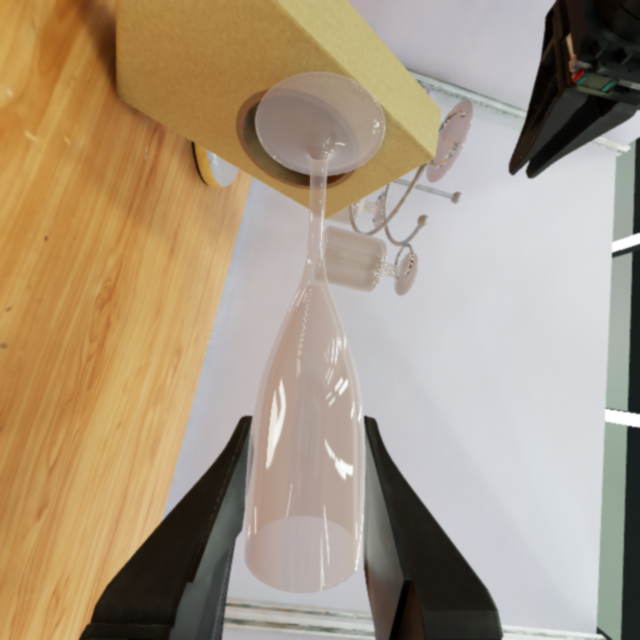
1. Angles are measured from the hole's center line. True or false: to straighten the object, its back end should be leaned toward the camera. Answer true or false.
true
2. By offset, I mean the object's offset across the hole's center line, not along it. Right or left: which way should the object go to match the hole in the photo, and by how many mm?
Left, 10.3 mm
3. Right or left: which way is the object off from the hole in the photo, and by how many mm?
Right, 10.3 mm
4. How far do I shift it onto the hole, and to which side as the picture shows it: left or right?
10.3 mm to the left
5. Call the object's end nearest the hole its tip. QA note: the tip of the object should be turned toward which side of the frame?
Right
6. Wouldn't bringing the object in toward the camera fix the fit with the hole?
No
